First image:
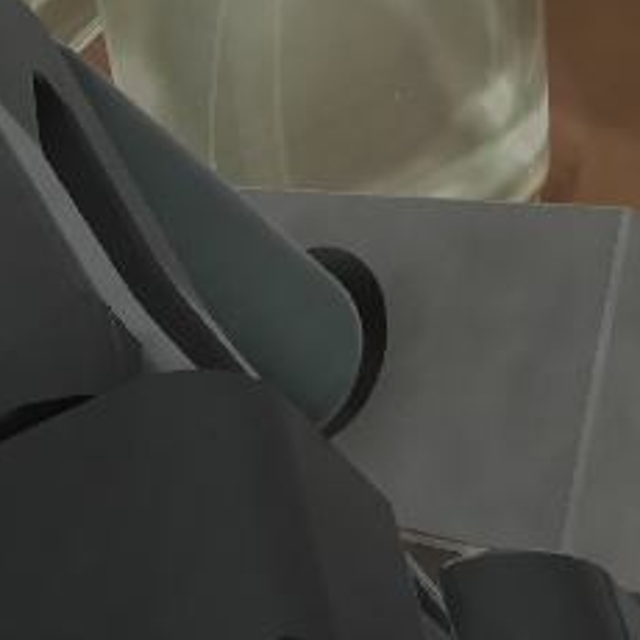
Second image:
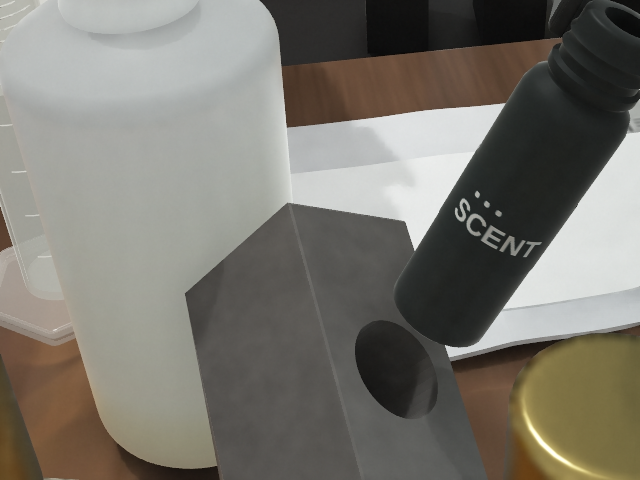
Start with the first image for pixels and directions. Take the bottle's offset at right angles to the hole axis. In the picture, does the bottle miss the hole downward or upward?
It misses downward in the picture.
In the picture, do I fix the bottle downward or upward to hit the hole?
Fix it upward in the picture.
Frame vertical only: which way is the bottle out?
Toward the bottom
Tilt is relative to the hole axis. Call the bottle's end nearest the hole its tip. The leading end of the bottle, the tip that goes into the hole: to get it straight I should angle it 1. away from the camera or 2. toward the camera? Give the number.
2
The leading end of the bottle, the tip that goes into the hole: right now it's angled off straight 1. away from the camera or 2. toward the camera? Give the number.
1
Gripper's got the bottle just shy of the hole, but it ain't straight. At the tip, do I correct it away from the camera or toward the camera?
Toward
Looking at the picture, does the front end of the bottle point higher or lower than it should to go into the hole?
lower
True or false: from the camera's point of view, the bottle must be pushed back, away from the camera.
True
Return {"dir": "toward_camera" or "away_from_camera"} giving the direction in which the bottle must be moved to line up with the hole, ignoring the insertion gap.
{"dir": "away_from_camera"}
